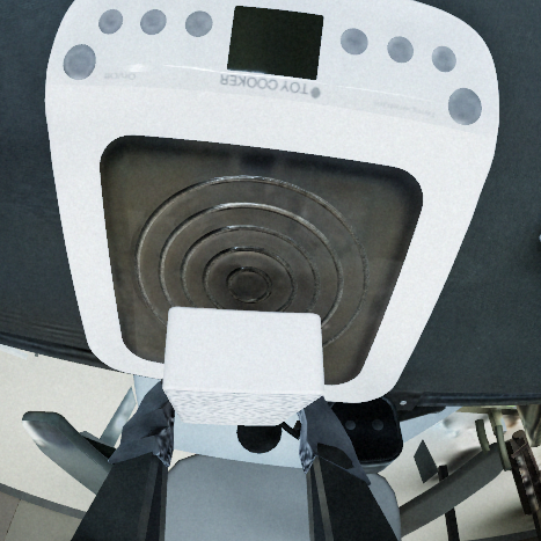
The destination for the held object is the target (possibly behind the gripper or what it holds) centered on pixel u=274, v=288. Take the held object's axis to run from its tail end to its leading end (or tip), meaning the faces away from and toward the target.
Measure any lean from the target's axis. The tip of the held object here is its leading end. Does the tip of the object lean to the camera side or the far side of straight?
It leans to the camera side, by 25°.

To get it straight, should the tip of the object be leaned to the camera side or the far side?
Lean it 25° to the far side.

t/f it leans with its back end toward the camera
false

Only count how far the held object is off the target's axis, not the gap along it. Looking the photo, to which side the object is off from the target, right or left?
Left

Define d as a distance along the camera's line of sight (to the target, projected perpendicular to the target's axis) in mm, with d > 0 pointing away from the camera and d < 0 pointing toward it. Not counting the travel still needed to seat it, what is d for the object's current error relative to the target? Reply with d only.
-2.9

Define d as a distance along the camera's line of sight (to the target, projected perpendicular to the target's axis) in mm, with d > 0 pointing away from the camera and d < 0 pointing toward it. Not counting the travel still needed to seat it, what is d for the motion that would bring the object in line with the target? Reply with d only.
2.9

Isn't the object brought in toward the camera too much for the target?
Yes

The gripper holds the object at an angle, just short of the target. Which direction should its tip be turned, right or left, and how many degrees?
Right, 7 degrees

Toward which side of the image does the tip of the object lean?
Left
